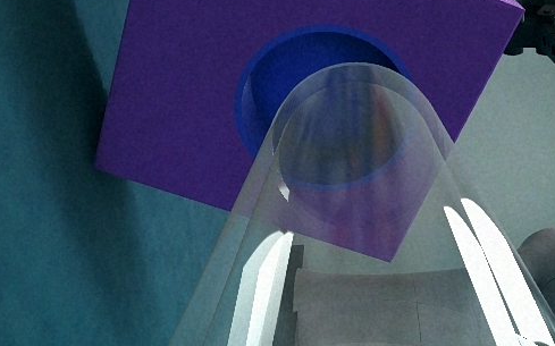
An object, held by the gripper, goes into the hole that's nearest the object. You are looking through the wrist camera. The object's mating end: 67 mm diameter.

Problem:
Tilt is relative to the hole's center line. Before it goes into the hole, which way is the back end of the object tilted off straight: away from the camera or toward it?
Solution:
The back end is tilted 11° toward the camera.
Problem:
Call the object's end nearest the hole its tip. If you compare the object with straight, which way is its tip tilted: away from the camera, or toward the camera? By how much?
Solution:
Away from the camera, 11 degrees
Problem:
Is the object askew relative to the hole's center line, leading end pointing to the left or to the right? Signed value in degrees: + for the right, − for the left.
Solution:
1
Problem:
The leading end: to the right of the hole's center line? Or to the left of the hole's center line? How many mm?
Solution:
12.1 mm right
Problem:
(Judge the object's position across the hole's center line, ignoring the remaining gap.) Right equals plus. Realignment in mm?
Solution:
-12.1 mm
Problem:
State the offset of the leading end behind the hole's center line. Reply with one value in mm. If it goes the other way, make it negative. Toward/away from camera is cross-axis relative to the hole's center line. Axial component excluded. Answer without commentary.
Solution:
9.5
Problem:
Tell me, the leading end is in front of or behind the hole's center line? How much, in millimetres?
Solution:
9.5 mm behind
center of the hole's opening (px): (325, 113)
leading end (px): (355, 144)
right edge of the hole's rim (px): (410, 113)
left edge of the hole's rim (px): (241, 112)
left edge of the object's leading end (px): (272, 142)
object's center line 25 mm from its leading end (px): (356, 165)
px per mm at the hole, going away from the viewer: 2.2
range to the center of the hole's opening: 23.6 cm
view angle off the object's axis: 18 degrees
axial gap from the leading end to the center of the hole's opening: 8.6 mm
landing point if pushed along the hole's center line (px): (354, 134)
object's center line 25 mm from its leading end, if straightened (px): (356, 177)
